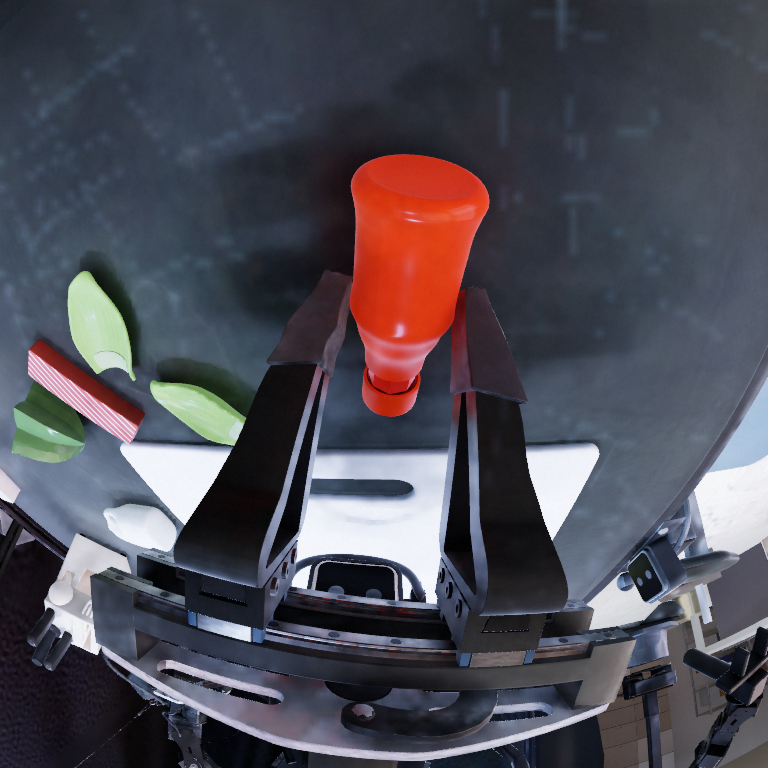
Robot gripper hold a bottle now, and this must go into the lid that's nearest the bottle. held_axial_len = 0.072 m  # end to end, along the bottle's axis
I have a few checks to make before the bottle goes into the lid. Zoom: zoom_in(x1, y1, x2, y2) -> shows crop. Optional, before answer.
zoom_in(260, 210, 490, 440)
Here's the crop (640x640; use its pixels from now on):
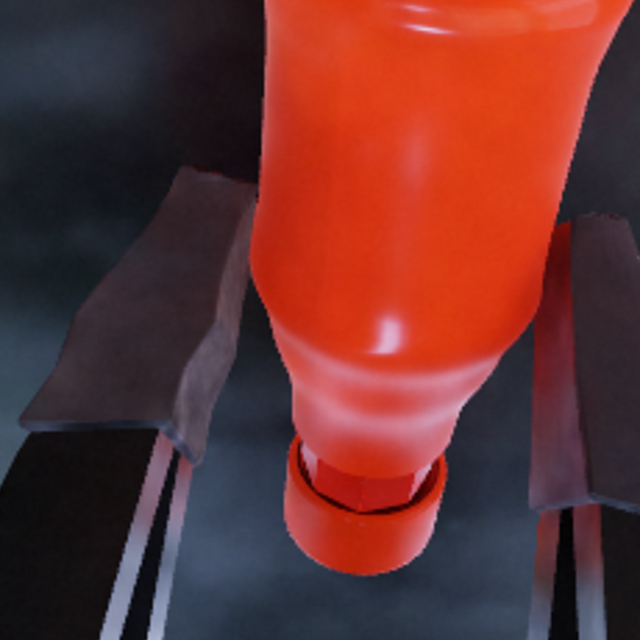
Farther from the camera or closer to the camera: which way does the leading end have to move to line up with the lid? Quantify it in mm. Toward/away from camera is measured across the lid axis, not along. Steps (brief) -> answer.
Leading end at (366, 459), lid at (368, 459)
Gap along the axis ≈ 3.8 mm
Pushed straight in, it lands at (362, 479)
Its miss has a component of 21.4 px closer to the camera
Scale that way ≈ 5.96 px/mm
Offset = 21.4 / 5.96 = 3.6 mm
Answer: 3.6 mm farther
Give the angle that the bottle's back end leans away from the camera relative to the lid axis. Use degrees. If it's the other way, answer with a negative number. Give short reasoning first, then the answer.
If it were straight, the bottle would be seen about 42° from end-on
It's seen about 37° from end-on
Its back end leans 42 - 37 = 5° closer to the camera, so its leading end points farther from the camera
Answer: -5
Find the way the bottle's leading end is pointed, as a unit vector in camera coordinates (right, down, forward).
[-0.08, 0.58, 0.81]
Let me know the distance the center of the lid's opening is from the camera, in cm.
13.8 cm
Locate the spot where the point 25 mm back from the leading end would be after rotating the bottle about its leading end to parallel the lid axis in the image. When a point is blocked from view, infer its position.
(392, 303)
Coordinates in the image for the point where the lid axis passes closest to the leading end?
(371, 438)
